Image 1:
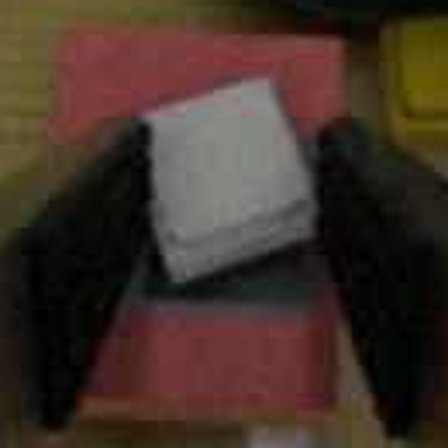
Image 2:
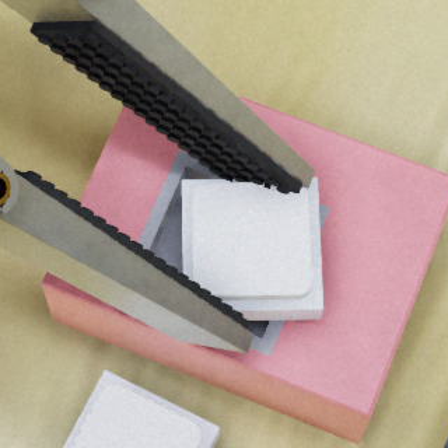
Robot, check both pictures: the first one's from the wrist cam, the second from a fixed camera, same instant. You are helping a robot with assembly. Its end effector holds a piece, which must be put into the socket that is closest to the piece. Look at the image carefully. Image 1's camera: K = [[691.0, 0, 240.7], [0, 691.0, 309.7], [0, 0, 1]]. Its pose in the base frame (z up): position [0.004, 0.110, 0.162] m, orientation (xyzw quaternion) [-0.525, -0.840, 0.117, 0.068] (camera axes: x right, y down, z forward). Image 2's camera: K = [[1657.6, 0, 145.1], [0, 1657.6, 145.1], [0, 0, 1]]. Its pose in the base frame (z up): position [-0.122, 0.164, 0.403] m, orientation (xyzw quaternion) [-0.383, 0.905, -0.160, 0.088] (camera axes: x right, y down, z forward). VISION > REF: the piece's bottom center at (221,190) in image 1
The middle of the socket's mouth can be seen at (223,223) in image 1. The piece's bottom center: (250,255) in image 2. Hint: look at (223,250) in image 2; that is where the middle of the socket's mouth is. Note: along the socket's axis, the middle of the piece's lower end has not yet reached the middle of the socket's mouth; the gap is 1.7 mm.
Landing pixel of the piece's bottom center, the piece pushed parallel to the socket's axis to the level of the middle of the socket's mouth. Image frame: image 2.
(250,257)
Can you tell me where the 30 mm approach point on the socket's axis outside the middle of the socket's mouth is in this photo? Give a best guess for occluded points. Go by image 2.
(224,209)
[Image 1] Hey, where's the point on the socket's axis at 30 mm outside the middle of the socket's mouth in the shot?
(217,150)
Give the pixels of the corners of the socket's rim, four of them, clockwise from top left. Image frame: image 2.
(186,165), (313,214), (262,338), (132,286)
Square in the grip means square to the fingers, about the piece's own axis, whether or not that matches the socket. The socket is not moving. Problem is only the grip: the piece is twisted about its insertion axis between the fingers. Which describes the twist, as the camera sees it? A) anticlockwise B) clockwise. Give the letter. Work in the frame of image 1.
A
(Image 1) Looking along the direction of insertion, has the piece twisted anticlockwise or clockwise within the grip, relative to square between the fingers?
anticlockwise
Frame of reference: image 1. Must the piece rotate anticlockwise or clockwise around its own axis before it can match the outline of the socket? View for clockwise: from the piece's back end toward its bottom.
clockwise
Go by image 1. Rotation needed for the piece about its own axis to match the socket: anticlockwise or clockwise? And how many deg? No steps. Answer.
23° clockwise
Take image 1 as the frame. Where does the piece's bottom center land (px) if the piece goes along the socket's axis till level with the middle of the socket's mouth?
(221,194)
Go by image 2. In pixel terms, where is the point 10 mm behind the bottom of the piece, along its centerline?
(251,242)
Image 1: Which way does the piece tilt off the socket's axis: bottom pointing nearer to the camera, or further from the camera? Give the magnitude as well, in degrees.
0°
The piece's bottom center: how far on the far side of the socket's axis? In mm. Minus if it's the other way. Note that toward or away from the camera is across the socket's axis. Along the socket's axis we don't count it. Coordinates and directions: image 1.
6.5
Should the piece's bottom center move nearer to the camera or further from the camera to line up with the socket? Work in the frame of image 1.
nearer
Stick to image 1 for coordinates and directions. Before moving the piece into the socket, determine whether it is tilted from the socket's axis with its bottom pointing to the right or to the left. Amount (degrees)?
1° left
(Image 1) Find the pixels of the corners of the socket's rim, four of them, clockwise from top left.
(150,148), (306,154), (302,304), (136,297)
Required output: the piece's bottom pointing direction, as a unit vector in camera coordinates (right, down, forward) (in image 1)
[0.00, 0.27, 0.96]
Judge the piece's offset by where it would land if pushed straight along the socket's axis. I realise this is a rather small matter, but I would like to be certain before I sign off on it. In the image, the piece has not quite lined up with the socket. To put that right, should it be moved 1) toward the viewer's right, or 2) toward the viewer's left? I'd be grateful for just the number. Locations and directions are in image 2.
2
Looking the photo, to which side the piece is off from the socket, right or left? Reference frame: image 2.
Right
